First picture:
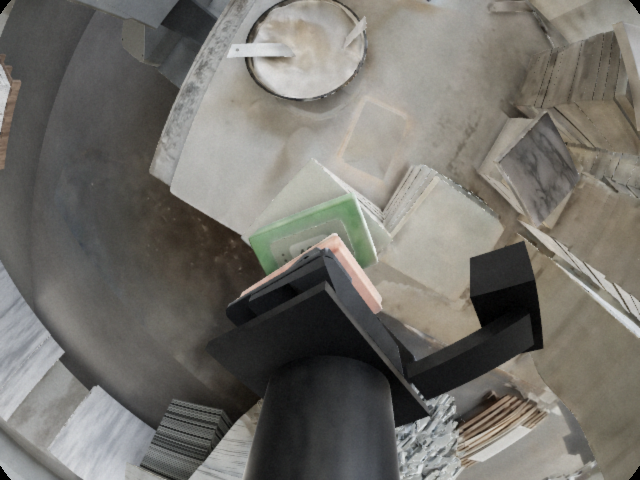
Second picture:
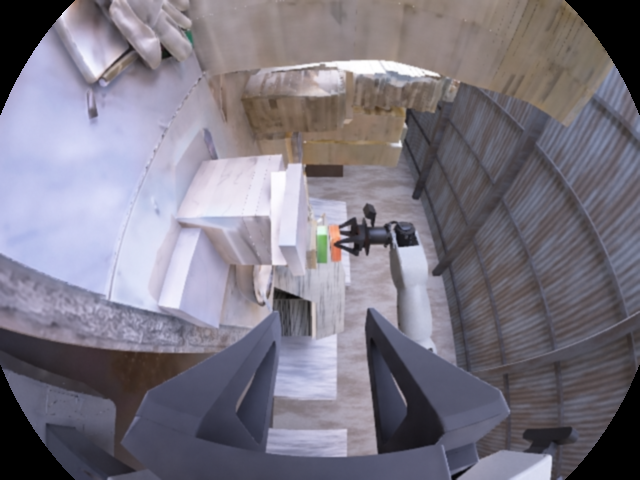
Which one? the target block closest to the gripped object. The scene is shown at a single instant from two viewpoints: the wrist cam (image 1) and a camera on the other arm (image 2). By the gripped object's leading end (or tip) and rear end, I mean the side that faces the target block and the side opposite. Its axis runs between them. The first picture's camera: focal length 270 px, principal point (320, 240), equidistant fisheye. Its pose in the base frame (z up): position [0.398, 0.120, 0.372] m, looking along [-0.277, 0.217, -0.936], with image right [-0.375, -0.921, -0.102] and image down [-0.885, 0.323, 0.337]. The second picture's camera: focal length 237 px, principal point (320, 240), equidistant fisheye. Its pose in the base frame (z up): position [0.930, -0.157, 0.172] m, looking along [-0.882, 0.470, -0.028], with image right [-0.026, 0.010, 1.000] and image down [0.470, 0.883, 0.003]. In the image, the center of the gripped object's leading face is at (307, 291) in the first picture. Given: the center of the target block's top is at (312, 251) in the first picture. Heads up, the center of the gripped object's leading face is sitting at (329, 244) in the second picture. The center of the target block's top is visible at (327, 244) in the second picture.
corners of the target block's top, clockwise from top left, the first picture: (246, 238), (355, 197), (379, 264), (276, 296)
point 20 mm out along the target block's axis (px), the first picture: (308, 261)
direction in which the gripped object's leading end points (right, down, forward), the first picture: [0.00, -0.35, 0.94]
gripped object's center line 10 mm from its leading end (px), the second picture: (333, 243)
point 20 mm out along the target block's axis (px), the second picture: (334, 244)
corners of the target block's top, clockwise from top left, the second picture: (327, 225), (327, 234), (327, 263), (327, 253)
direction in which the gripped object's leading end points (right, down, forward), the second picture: [-0.99, 0.10, 0.03]
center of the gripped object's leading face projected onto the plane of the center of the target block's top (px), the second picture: (327, 244)
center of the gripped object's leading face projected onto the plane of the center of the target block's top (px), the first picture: (309, 286)

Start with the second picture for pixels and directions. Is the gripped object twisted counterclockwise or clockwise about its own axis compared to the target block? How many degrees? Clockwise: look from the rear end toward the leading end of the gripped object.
13° counterclockwise

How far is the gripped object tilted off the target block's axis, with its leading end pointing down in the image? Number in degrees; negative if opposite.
6

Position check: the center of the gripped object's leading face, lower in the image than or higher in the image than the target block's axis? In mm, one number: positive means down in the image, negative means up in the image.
-1

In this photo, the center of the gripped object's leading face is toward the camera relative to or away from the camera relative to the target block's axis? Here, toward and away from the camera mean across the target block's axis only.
away

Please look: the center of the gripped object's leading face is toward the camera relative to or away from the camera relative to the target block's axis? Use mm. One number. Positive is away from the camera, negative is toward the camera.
33

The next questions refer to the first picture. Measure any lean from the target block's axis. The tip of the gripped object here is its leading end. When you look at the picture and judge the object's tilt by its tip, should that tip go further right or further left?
The tip should go further right.
